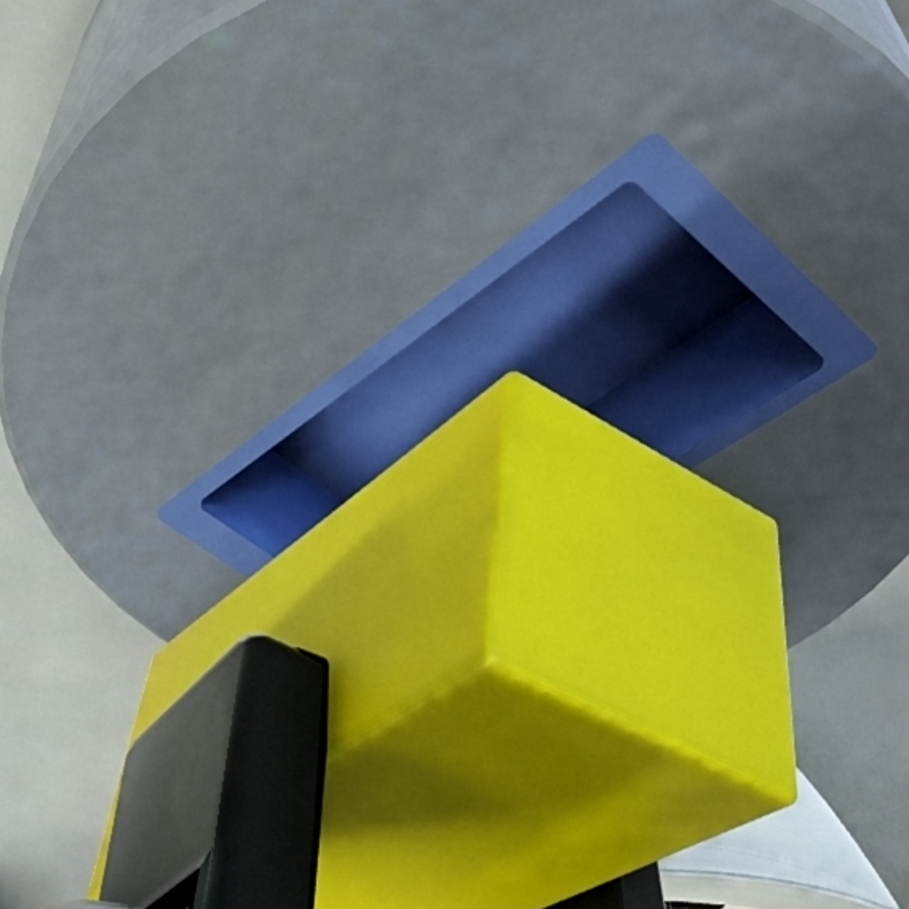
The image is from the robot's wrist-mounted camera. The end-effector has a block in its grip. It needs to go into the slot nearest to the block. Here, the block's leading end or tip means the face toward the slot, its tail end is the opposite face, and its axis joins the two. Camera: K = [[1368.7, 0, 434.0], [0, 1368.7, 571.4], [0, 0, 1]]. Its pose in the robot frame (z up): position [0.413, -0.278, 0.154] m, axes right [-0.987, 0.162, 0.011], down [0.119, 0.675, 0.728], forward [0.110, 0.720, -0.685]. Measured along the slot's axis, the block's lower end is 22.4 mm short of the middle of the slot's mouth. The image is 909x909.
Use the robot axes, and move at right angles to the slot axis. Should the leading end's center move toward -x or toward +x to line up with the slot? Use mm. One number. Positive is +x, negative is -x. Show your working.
Move to the right ≈ 7.2 mm, along [-0.99, 0.12, 0.00]
Move away from the viewer ≈ 0.0 mm, along [0.12, 0.99, 0.00]
x: 7.2 × -0.99 + 0.0 × 0.12 = -7.1 mm
Final answer: -7.1
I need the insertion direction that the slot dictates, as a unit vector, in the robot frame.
[0.00, 0.00, -1.00]
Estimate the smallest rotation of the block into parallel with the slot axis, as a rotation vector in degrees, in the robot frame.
[5, -7, 0]
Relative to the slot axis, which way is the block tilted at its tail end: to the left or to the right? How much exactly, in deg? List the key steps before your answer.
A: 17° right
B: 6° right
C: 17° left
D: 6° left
Leading end at (433, 593)
20 mm back along its center line: (412, 773)
If it were straight, that would be at (436, 762)
The difference has a component of 25.2 px to the left
At about 11.36 px/mm, that's 25.2 / 11.36 = 2.2 mm
Its tail end leans asin(2.2 / 20) = 6° that way, so its leading end points to the right
Final answer: D
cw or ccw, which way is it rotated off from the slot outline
ccw
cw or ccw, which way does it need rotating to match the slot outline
cw
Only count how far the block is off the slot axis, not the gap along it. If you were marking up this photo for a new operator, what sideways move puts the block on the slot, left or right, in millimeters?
Right, 7.2 mm
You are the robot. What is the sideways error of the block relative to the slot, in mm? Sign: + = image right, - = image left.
-7.2 mm
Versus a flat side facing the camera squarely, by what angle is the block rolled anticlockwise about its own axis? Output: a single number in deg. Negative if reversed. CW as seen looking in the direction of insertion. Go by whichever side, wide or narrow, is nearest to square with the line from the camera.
-35
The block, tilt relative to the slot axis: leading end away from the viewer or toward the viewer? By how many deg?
5° toward
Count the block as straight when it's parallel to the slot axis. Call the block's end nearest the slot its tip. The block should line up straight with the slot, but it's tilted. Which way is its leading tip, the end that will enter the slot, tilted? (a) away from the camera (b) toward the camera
b
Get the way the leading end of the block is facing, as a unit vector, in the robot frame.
[-0.12, -0.08, -0.99]
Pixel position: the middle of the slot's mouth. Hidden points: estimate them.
(497, 437)
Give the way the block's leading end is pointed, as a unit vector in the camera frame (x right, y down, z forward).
[0.10, -0.79, 0.61]
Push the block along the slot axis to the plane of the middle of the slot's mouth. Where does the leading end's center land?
(431, 441)
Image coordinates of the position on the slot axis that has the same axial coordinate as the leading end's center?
(507, 589)
